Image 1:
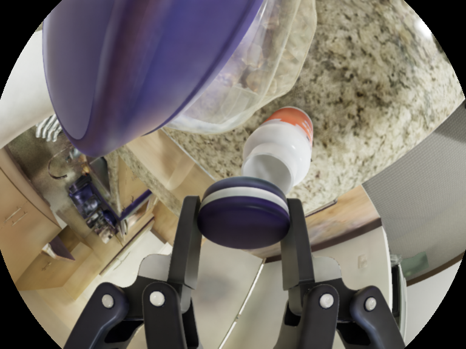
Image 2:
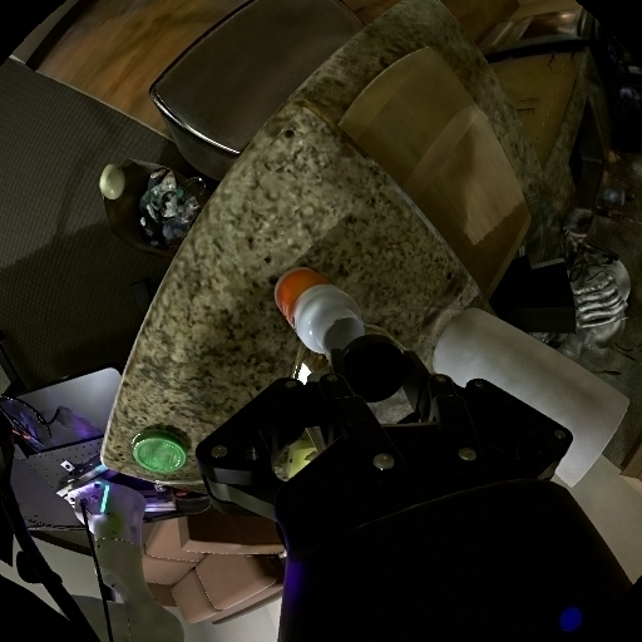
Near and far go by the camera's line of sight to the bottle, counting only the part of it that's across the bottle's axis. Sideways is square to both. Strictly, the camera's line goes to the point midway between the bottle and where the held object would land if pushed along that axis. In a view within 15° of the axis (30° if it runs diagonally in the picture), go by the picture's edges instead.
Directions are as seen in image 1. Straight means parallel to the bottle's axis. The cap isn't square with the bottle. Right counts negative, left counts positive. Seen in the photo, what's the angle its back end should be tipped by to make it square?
22°
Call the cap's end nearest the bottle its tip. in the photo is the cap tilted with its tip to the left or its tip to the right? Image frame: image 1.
left
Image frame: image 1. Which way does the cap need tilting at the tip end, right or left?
Right
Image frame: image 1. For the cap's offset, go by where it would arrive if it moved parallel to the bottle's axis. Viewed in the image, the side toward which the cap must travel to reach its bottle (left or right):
Right
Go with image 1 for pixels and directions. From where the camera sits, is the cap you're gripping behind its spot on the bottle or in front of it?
In front
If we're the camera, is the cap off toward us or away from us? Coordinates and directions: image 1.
toward us
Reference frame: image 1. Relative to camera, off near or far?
Near
